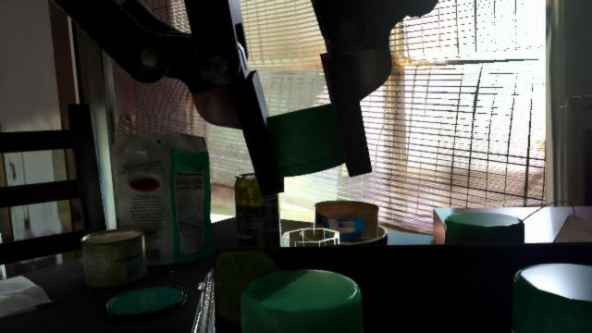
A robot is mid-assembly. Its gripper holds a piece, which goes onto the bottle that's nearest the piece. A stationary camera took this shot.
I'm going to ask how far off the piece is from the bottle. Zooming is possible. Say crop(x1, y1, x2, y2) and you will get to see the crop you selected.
crop(200, 90, 390, 280)
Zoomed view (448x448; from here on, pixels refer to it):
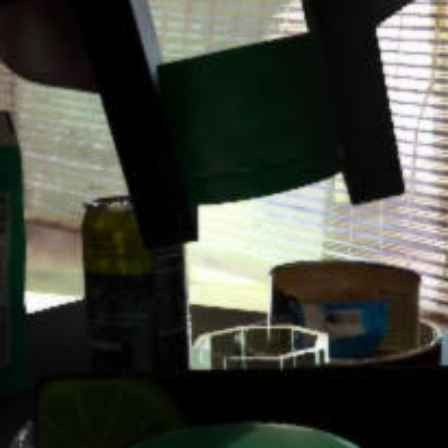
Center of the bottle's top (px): [260, 341]
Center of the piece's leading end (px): [262, 184]
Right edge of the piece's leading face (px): [346, 166]
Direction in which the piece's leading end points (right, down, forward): [0.21, 0.97, 0.13]
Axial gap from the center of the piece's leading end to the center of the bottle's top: 22.4 mm
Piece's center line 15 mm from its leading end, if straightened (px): [257, 79]
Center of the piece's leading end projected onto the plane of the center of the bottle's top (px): [268, 338]
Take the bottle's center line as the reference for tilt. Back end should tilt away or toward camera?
away
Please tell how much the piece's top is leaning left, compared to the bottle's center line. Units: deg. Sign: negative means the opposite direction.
+10
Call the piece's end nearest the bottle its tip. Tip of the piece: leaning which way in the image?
Right
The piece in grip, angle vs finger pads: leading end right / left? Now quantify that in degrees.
Left, 1 degree
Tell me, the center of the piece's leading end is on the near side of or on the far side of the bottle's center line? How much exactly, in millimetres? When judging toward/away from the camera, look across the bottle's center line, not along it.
Far side, 1.8 mm
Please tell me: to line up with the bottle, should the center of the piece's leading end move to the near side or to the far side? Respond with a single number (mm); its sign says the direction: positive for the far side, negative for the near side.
-1.8
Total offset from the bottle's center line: 2.2 mm
